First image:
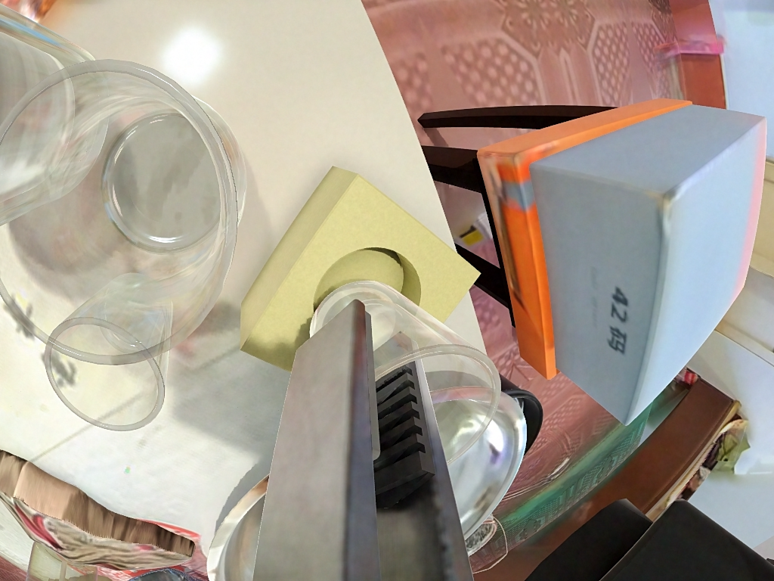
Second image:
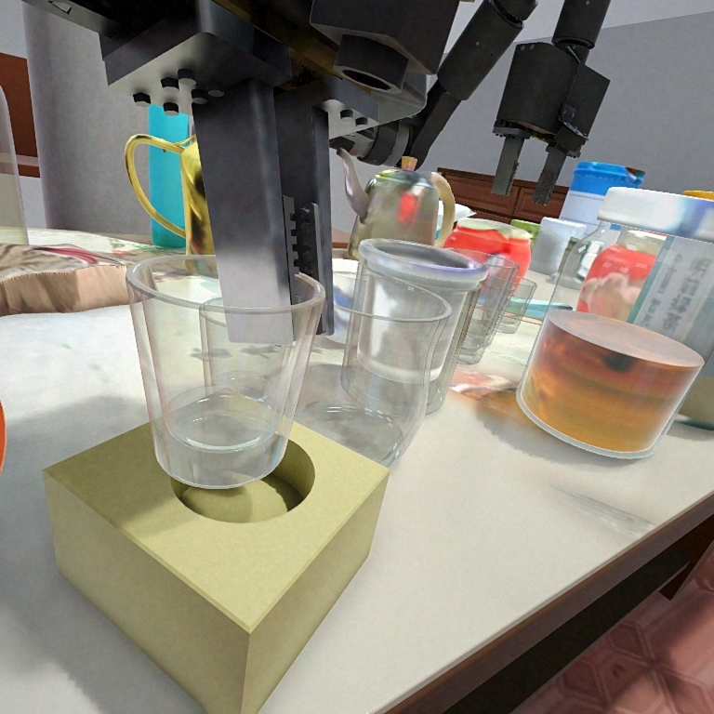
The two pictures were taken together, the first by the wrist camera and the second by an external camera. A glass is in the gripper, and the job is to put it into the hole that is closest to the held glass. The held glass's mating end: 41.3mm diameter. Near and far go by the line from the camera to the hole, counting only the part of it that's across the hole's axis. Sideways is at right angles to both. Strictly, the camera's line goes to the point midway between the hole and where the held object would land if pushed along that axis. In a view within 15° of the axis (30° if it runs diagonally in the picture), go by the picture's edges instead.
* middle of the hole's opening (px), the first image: (369, 302)
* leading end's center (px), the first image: (359, 326)
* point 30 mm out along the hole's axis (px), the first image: (400, 343)
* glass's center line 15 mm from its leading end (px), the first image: (372, 347)
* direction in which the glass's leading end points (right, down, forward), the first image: [-0.35, -0.39, 0.85]
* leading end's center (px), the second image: (223, 448)
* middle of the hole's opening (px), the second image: (245, 469)
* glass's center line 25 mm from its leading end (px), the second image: (226, 377)
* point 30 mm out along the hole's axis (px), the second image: (253, 383)
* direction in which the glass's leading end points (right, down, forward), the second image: [-0.17, 0.90, 0.40]
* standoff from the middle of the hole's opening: 3.5 mm
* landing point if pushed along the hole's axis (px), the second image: (222, 457)
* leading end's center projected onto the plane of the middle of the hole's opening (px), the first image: (357, 321)

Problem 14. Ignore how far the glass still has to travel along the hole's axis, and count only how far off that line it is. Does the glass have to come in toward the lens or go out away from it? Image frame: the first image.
in

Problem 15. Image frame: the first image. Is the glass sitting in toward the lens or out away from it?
out

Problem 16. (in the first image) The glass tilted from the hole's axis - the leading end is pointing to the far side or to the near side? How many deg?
0°

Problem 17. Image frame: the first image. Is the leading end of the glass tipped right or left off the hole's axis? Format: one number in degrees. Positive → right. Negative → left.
0

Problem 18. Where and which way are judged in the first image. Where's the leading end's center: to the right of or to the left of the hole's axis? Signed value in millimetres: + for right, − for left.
-8.0

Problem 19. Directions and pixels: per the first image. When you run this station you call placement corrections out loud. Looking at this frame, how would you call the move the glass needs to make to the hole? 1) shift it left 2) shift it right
2

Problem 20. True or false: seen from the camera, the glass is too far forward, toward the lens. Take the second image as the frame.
False
